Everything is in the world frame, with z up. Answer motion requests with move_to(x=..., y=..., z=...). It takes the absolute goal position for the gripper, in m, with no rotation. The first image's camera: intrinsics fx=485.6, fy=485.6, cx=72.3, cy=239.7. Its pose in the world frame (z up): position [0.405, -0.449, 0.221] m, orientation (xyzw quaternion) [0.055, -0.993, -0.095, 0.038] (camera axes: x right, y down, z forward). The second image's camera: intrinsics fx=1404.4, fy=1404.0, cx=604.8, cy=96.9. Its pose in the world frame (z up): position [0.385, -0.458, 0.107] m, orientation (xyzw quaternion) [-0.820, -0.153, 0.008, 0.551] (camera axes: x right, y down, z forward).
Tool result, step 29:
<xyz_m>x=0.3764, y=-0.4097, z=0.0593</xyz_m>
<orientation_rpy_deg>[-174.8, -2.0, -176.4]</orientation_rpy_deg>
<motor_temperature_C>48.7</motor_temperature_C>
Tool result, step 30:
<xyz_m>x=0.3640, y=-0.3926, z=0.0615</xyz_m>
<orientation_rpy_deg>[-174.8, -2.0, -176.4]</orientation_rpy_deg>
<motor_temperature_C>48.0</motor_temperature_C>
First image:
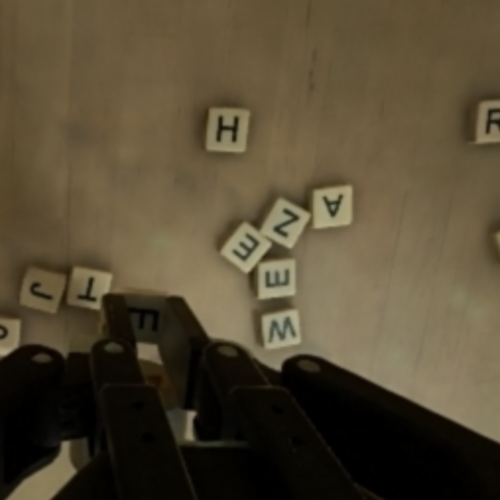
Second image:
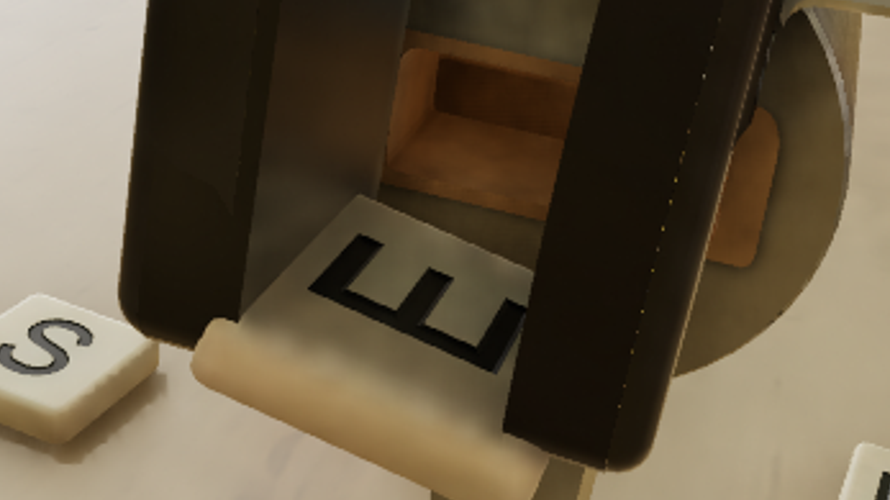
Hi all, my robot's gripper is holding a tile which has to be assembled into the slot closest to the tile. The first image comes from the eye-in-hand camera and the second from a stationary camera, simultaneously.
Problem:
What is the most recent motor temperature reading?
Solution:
48.0 C

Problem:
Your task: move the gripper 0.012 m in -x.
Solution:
move_to(x=0.3520, y=-0.3926, z=0.0615)

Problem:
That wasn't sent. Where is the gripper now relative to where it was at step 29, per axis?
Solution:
x=-0.0124, y=0.0171, z=0.0022
